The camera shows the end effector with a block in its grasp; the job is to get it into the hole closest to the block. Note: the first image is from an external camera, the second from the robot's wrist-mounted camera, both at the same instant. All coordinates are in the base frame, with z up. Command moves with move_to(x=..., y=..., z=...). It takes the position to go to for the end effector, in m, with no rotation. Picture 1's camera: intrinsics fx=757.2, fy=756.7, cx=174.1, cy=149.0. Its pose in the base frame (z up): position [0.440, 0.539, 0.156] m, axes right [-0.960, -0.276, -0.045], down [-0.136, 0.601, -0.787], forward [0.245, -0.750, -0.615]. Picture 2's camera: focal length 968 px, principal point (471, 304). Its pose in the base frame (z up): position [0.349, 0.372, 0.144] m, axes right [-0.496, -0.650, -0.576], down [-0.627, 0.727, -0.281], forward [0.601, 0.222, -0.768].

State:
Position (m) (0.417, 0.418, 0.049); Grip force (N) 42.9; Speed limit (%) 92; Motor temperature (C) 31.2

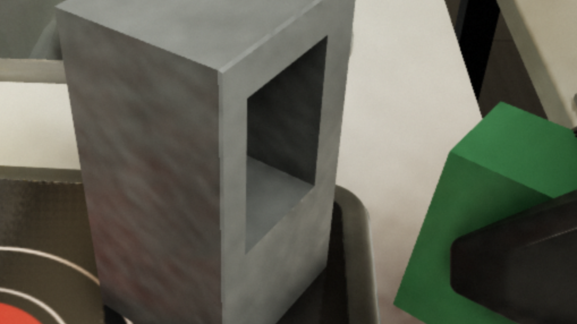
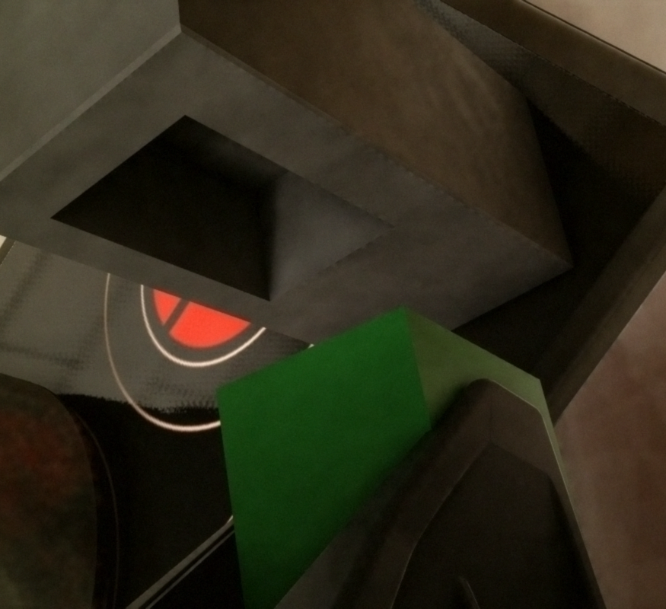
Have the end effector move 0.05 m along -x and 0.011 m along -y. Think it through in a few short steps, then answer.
Now at (0.417, 0.418, 0.049)
Move by (-0.050, -0.011, 0.000)
x: 0.417 - 0.050 = 0.367
y: 0.418 - 0.011 = 0.407
z: 0.049 + 0.000 = 0.049
So: move_to(x=0.367, y=0.407, z=0.049)
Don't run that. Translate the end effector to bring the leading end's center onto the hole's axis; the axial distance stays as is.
move_to(x=0.423, y=0.432, z=0.060)
